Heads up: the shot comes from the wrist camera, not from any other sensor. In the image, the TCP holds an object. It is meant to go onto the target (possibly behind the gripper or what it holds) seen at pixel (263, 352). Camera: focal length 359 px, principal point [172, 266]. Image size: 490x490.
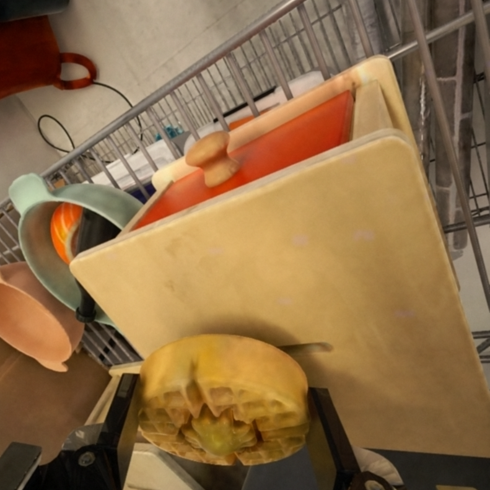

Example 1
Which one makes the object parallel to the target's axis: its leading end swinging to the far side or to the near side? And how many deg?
1° to the near side
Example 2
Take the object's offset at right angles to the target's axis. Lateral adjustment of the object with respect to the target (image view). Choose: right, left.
Right
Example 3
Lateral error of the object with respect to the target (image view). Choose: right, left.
Left
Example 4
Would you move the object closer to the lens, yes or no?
Yes
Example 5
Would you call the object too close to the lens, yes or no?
No
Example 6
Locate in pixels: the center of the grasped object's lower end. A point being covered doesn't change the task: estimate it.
[220, 382]
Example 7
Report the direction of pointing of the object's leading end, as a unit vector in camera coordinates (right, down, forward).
[0.12, -0.65, 0.75]
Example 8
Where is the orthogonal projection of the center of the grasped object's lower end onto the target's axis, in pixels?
[256, 382]
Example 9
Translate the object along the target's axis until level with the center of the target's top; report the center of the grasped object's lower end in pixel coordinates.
[229, 354]
